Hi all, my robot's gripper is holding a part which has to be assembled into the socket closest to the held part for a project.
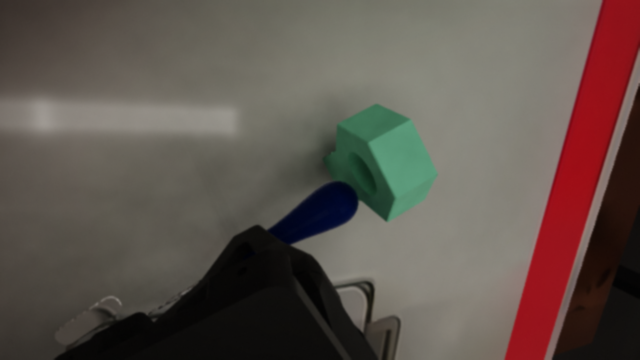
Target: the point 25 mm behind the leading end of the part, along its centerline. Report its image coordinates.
x=310, y=218

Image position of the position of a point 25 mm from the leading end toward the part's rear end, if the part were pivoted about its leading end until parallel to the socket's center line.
x=310, y=216

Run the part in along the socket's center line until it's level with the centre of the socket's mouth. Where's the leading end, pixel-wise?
x=361, y=187

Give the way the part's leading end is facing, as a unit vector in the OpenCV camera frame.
[0.86, -0.51, 0.03]

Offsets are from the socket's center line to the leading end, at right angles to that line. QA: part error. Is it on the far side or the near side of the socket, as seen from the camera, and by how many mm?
Far side, 10.8 mm

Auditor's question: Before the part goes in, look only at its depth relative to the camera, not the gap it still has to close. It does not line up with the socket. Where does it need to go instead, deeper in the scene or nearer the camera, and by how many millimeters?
Nearer the camera, 10.8 mm

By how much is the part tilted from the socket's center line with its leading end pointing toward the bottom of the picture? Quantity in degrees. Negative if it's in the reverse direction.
-1

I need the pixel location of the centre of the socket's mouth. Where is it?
x=361, y=174

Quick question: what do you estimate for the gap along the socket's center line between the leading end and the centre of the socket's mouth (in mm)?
3.3

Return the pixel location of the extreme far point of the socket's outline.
x=355, y=178

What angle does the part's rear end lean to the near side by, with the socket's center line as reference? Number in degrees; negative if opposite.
-13

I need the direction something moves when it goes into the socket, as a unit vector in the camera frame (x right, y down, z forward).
[0.85, -0.47, 0.24]

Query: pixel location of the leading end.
x=355, y=191

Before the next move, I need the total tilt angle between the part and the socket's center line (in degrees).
13
